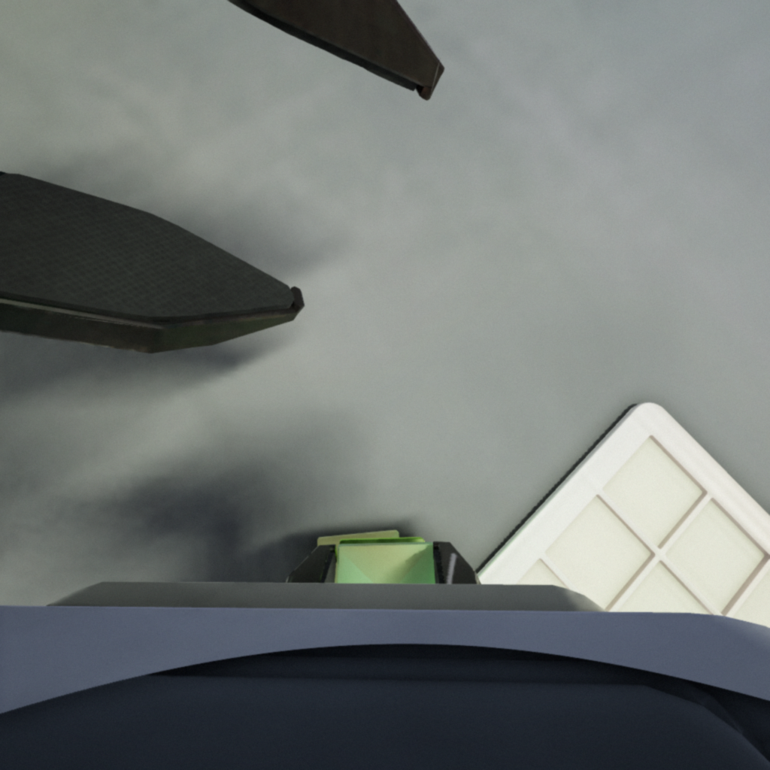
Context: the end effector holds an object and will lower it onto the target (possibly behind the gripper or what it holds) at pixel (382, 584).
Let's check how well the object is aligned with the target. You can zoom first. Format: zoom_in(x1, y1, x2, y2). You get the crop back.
zoom_in(270, 500, 450, 680)
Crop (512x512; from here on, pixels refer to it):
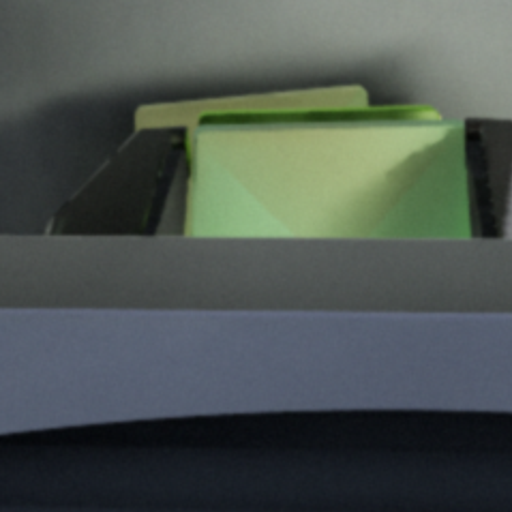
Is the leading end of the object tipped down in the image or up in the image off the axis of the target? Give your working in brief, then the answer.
Leading end at [329, 262]
10 mm back along its center line: [345, 300]
If it were straight, that would be at [340, 289]
The difference has a component of 11.9 px down in the image
At about 12.01 px/mm, that's 11.9 / 12.01 = 1.0 mm
Its tail end leans asin(1.0 / 10) = 6° that way, so its leading end points up in the image
Answer: Up
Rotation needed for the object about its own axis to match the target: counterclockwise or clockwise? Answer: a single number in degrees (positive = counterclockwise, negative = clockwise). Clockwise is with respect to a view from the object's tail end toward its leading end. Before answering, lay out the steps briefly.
Across its leading end, its midline runs from [190, 268] to [464, 257]
Matched to the target, that would run from [190, 269] to [464, 256]
So it's rolled about 1° clockwise
Answer: 1
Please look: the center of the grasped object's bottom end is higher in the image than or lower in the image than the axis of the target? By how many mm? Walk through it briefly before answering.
Leading end at [329, 262], target at [321, 240]
Gap along the axis ≈ 16.4 mm
Pushed straight on, it lands at [314, 226]
Its miss has a component of 13.4 px up in the image
Scale that way ≈ 9.81 px/mm
Offset = 13.4 / 9.81 = 1.4 mm
Answer: Higher, 1.4 mm
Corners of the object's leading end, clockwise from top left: [193, 124], [464, 117], [464, 400], [188, 415]
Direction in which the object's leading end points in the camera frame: [-0.14, 0.09, 0.99]
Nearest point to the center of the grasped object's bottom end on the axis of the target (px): [337, 277]
